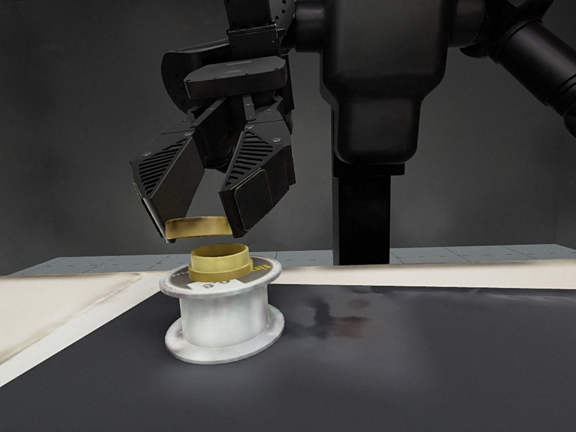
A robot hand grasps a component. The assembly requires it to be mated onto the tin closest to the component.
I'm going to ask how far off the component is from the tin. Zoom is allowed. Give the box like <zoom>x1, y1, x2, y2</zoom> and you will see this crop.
<zoom>90, 150, 280, 340</zoom>
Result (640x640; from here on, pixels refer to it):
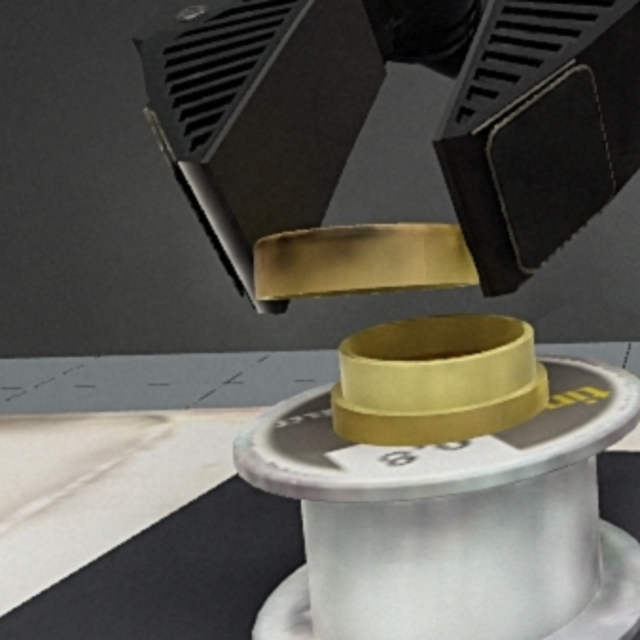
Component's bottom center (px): [371, 291]
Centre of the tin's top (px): [437, 336]
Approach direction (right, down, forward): [0.04, 0.99, 0.15]
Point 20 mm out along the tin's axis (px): [427, 195]
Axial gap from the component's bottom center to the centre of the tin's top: 7 mm
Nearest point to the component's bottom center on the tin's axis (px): [434, 286]
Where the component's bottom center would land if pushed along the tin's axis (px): [376, 340]
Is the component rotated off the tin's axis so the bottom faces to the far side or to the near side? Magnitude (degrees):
12.9 deg to the near side
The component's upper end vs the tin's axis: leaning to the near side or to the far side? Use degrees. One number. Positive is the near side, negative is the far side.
-12.9
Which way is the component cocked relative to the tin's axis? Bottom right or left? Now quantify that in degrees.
1.1 deg left
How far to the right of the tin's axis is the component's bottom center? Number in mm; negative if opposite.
-8
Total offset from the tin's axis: 8 mm
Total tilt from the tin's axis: 12.9 deg
